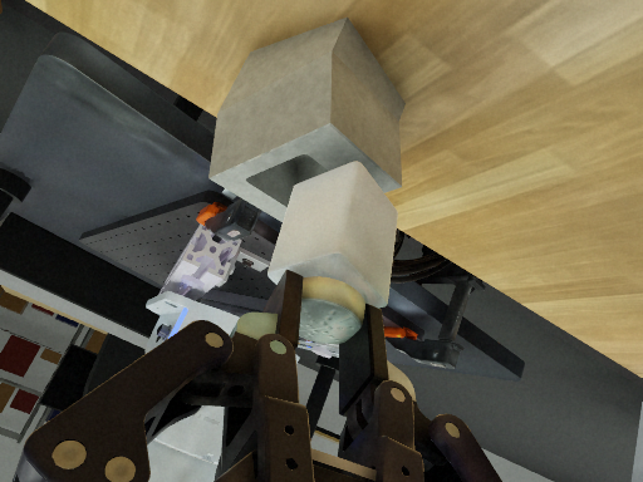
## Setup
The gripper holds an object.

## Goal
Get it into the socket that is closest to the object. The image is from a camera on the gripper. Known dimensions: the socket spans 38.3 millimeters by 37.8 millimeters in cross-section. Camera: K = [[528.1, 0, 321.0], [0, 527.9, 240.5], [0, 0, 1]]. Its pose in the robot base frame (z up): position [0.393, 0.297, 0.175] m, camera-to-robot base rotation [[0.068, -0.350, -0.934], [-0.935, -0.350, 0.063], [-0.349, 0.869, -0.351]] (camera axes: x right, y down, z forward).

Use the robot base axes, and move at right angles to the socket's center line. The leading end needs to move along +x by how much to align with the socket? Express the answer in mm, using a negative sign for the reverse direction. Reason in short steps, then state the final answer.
Move right ≈ -21.9 mm, along [0.06, -0.94, -0.33]
Move farther from the camera ≈ 14.7 mm, along [-0.99, -0.08, 0.07]
x: -21.9 × 0.06 + 14.7 × -0.99 = -15.9 mm
Answer: -15.9

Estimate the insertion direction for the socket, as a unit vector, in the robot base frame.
[-0.09, 0.32, -0.94]

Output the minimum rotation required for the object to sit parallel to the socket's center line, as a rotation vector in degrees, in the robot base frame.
[10, -12, -5]

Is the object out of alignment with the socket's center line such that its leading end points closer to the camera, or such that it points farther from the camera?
farther

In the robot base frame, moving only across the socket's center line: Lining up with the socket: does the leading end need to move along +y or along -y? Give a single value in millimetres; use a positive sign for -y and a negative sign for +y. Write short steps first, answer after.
Move right ≈ -21.9 mm, along [0.06, -0.94, -0.33]
Move farther from the camera ≈ 14.7 mm, along [-0.99, -0.08, 0.07]
y: -21.9 × -0.94 + 14.7 × -0.08 = 19.4 mm
Answer: -19.4

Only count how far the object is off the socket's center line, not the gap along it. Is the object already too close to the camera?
Yes

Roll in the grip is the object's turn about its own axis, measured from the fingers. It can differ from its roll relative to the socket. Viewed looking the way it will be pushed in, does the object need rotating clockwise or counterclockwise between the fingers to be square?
counterclockwise

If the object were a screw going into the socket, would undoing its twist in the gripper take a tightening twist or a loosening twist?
It would take a loosening twist of 30 degrees.
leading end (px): (346, 198)
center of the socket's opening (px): (299, 185)
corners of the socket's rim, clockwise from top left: (243, 179), (305, 152), (354, 190), (294, 212)
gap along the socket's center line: 15.2 mm
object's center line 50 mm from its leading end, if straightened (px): (346, 305)
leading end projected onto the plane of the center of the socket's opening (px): (346, 169)
